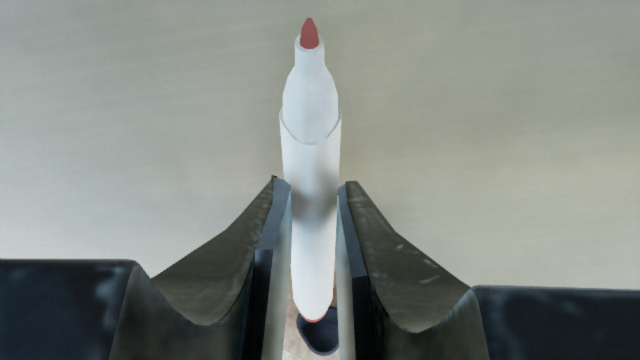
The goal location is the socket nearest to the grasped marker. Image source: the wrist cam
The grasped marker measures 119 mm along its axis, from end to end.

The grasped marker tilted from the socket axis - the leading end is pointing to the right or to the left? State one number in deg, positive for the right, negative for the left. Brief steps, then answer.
Leading end at x=313, y=307
50 mm back along its center line: x=312, y=229
If it were straight, that would be at x=322, y=232
The difference has a component of 10.7 px to the left
At about 3.92 px/mm, that's 10.7 / 3.92 = 2.7 mm
Its tail end leans asin(2.7 / 50) = 3° that way, so its leading end points to the right
Answer: 3
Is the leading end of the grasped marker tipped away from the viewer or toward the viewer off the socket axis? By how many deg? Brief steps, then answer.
If it were straight, the grasped marker would be seen about 22° from end-on
It's seen about 23° from end-on
Its tail end leans 23 - 22 = 1° away from the viewer, so its leading end points toward the viewer
Answer: Toward, 1°
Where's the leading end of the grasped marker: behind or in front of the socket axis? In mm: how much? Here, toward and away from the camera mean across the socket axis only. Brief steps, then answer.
Leading end at x=313, y=307, socket at x=323, y=327
Gap along the axis ≈ 3.9 mm
Pushed straight in, it lands at x=312, y=312
Its miss has a component of 13.8 px away from the viewer
Scale that way ≈ 2.95 px/mm
Offset = 13.8 / 2.95 = 4.7 mm
Answer: Behind, 4.7 mm
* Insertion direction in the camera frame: [-0.06, 0.55, 0.83]
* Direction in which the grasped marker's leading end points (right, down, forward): [0.00, 0.56, 0.83]
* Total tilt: 3°
